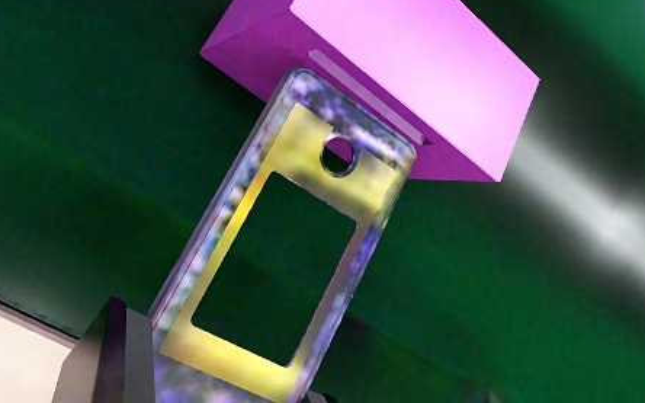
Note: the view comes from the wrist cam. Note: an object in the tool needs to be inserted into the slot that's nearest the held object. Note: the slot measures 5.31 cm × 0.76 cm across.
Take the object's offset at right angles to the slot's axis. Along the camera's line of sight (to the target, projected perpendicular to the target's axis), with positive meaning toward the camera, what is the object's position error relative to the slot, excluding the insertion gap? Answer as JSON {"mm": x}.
{"mm": 3}
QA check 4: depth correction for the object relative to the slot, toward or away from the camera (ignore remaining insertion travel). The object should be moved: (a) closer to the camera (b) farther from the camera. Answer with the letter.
b
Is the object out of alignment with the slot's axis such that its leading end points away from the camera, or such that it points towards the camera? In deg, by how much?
towards, 4 deg
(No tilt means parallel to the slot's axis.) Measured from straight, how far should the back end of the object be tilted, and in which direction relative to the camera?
4°, toward the camera
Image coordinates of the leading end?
(359, 107)
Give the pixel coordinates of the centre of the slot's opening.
(372, 100)
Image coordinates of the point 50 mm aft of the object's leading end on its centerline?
(283, 255)
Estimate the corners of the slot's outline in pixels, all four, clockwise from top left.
(304, 53), (317, 48), (435, 144), (420, 145)
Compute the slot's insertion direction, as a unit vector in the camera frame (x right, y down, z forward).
[0.45, -0.83, 0.34]
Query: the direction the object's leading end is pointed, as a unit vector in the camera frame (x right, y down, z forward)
[0.45, -0.85, 0.28]
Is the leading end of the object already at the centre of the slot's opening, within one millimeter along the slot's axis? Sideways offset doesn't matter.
no
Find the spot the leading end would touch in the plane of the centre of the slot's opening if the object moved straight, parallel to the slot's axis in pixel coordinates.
(366, 92)
